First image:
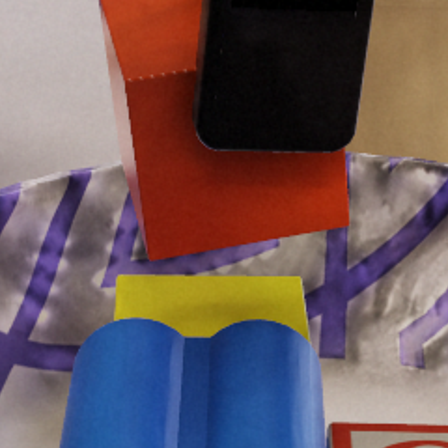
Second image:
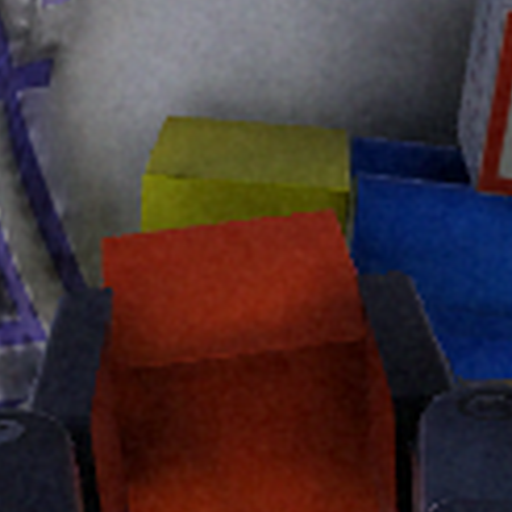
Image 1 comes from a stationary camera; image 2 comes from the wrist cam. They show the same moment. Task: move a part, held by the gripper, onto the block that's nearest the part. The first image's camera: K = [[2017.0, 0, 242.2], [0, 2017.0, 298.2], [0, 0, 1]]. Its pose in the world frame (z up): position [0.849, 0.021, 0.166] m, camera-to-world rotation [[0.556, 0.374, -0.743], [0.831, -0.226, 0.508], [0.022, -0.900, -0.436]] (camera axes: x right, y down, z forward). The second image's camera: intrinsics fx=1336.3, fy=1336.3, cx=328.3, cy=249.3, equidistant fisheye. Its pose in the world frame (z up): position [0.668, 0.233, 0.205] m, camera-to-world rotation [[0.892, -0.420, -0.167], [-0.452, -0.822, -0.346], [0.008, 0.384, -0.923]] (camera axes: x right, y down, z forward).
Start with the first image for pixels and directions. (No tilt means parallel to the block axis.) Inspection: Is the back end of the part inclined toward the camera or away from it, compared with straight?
The back end is inclined 9.4° toward the camera.
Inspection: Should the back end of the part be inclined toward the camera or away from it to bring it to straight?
The back end should be inclined 9.4° away from the camera.
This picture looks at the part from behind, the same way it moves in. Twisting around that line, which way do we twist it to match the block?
Clockwise.
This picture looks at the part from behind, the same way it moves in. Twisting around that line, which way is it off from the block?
Counterclockwise.
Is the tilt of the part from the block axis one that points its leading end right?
yes
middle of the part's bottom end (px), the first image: x=231, y=192
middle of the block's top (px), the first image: x=211, y=314
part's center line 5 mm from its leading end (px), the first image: x=228, y=162
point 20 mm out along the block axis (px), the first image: x=213, y=191
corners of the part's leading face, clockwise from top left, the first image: x=120, y=159, x=307, y=127, x=350, y=227, x=149, y=262
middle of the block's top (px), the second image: x=239, y=277
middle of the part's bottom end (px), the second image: x=228, y=320
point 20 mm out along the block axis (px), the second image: x=231, y=340
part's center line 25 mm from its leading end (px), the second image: x=249, y=440
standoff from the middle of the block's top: 19.7 mm
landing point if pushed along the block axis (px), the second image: x=237, y=260
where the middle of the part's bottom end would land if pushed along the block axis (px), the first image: x=229, y=313
